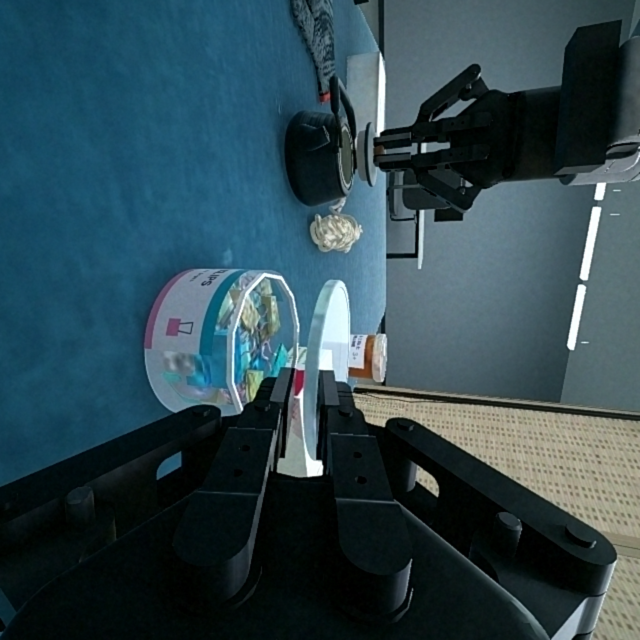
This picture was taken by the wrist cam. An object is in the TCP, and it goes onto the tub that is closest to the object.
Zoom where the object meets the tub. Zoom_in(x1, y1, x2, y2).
zoom_in(60, 250, 400, 590)
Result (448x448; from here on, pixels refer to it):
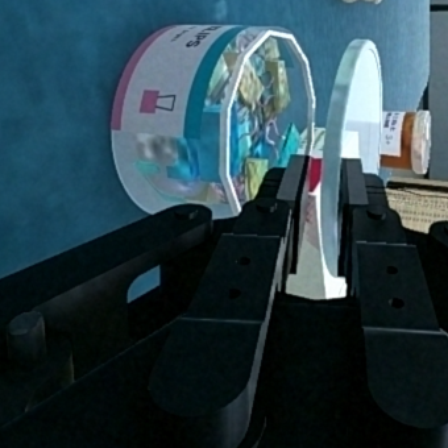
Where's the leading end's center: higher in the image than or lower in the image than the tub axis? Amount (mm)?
8.3 mm lower
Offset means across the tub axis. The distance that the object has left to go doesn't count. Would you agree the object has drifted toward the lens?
Yes
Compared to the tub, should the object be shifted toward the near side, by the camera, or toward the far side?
Toward the far side, 5.2 mm.
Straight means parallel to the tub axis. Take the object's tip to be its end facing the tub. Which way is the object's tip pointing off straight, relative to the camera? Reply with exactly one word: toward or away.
toward
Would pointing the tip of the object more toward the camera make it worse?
Yes
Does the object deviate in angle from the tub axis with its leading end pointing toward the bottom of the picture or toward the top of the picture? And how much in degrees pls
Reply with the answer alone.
1° up
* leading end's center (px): (351, 154)
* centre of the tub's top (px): (279, 131)
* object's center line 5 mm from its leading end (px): (362, 156)
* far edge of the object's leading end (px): (369, 154)
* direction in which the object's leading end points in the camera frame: [-0.97, -0.06, 0.22]
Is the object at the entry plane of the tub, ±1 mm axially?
no
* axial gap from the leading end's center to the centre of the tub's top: 38.6 mm
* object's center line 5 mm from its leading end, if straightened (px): (362, 155)
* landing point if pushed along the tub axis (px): (272, 148)
